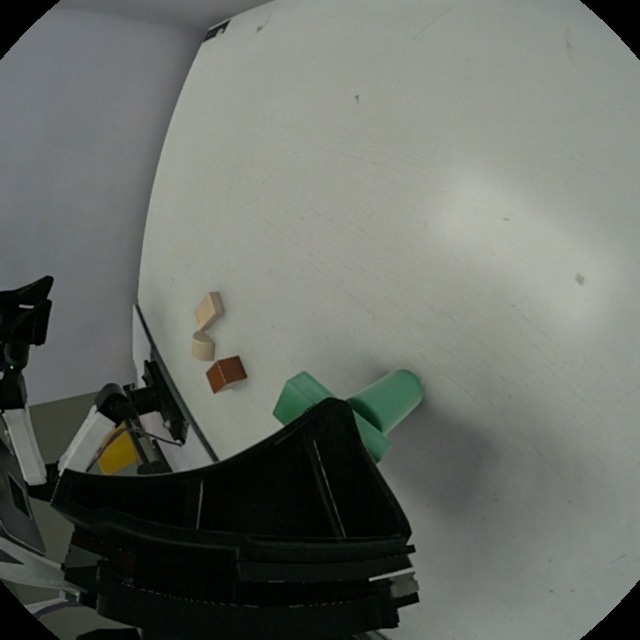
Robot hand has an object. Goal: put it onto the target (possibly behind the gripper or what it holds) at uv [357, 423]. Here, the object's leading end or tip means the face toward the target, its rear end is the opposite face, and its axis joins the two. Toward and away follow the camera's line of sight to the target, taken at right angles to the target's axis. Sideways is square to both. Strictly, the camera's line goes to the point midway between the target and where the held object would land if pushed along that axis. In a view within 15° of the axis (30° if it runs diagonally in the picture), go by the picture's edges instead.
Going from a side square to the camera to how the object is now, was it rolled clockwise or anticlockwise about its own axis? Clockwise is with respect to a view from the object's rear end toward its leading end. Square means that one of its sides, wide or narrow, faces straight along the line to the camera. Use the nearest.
anticlockwise
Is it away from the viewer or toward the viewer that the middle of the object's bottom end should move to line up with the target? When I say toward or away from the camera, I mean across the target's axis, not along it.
toward
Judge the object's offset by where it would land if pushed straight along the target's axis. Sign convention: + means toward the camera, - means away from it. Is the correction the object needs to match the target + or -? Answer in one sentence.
The correction is +.
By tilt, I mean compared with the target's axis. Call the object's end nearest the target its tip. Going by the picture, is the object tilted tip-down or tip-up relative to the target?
tip-up
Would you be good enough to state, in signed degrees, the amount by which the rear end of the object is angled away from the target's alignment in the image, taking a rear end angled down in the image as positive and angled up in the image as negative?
+8°
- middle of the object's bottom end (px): (336, 421)
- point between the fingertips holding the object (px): (307, 417)
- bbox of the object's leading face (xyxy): [288, 368, 394, 468]
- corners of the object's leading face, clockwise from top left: (305, 368), (394, 441), (366, 468), (288, 402)
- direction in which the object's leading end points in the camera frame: [0.57, -0.24, 0.79]
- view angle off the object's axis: 46°
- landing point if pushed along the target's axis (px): (346, 414)
